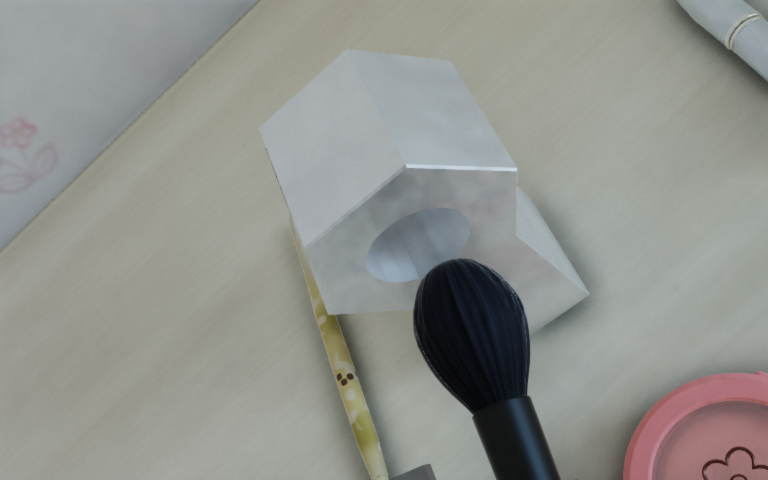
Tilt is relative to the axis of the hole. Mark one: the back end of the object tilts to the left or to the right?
left
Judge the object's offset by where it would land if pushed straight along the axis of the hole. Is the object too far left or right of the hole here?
right
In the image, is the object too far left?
No
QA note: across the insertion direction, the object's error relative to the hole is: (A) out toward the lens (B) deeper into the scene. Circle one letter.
B
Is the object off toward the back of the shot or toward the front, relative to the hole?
Toward the back
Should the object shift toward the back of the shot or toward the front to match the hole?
Toward the front
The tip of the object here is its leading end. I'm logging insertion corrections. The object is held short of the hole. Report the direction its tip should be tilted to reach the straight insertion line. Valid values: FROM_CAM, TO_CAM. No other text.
FROM_CAM
